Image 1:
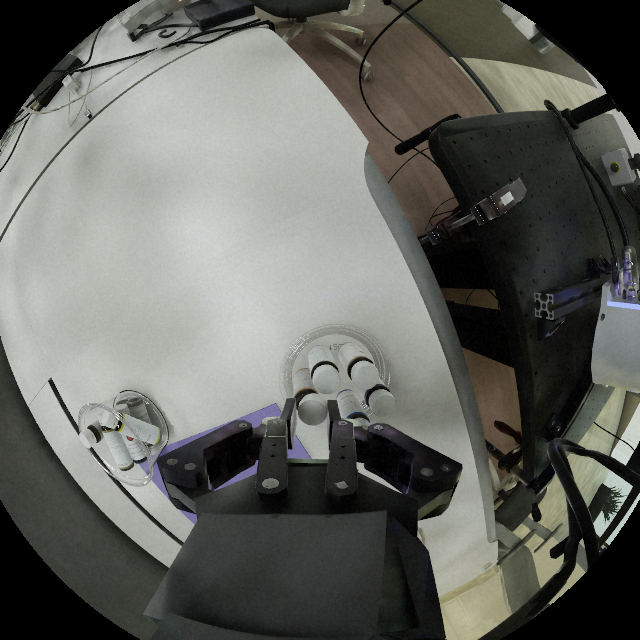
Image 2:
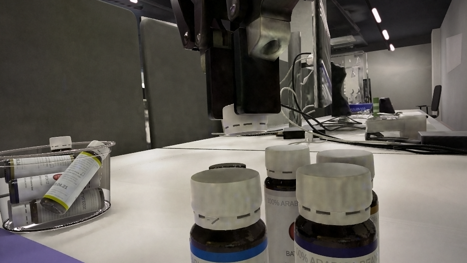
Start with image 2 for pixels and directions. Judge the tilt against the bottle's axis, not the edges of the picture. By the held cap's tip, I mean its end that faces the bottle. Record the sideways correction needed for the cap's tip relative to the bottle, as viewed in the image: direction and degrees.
Left, 2°
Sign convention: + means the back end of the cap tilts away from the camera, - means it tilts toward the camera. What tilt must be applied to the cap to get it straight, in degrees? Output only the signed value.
-9
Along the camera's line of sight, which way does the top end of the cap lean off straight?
Away from the camera
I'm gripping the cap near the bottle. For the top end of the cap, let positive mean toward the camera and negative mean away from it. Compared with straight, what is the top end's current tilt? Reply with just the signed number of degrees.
-9
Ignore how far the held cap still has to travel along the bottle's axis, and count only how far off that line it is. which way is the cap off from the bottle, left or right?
right
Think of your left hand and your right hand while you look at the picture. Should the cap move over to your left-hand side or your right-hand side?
It should move over to the left-hand side.
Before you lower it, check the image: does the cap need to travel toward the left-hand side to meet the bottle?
Yes
